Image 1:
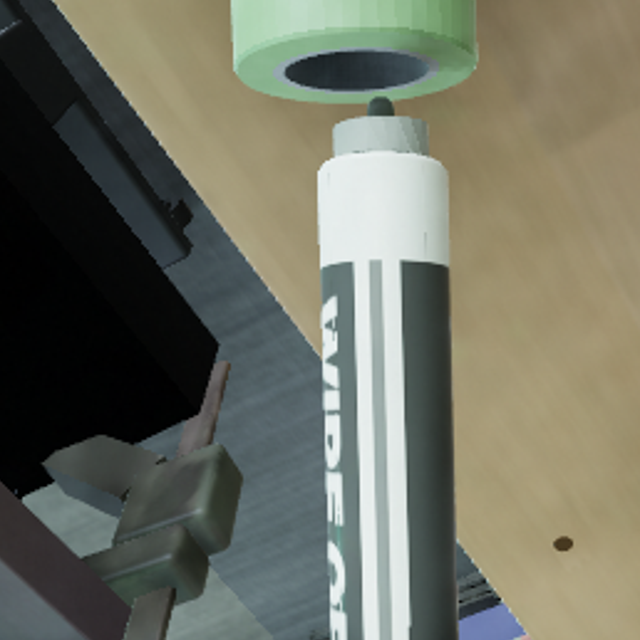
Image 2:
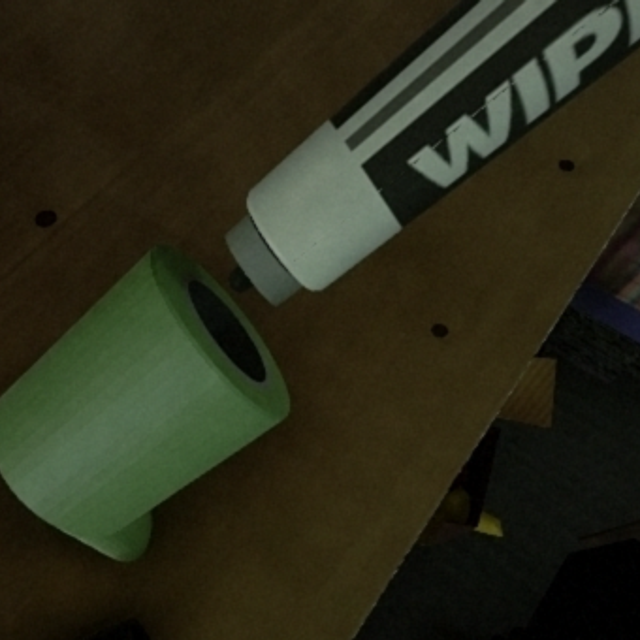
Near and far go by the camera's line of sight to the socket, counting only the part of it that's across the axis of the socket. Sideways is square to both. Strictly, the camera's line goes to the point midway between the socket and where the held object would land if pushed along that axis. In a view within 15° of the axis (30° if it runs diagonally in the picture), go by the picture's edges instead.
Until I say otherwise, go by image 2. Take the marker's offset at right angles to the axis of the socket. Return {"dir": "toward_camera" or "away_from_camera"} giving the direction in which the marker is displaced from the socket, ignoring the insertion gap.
{"dir": "toward_camera"}
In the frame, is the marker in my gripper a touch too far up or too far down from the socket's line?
up
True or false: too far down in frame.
False
